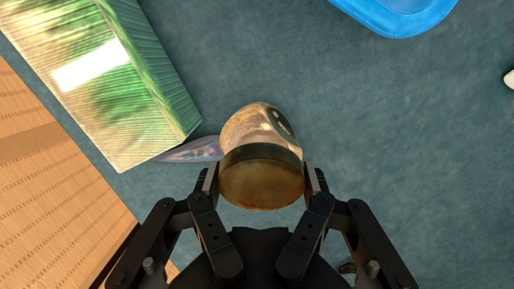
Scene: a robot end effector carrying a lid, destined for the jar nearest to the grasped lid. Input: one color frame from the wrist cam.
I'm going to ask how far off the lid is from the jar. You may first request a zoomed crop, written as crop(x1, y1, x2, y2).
crop(190, 70, 350, 230)
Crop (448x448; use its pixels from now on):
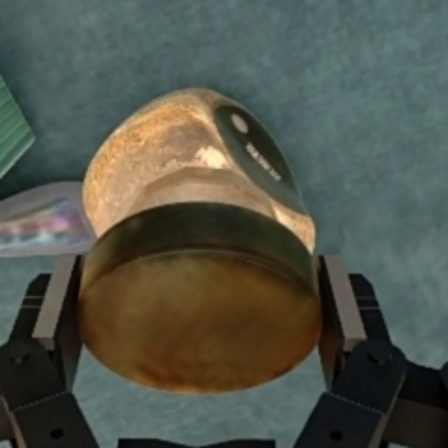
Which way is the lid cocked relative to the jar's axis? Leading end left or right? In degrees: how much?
Right, 1 degree
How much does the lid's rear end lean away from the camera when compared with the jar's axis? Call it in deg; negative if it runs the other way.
26
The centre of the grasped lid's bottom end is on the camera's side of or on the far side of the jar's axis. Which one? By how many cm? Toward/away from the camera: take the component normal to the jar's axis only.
Camera's side, 0.97 cm
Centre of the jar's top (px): [202, 260]
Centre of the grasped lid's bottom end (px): [199, 281]
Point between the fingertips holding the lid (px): [199, 282]
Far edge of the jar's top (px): [204, 336]
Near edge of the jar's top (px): [200, 177]
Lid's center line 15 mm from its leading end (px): [199, 324]
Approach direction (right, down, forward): [0.01, -0.33, 0.94]
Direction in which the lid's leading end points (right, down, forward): [0.02, -0.71, 0.71]
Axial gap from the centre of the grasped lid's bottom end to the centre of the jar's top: 3.64 cm
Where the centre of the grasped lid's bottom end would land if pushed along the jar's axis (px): [198, 234]
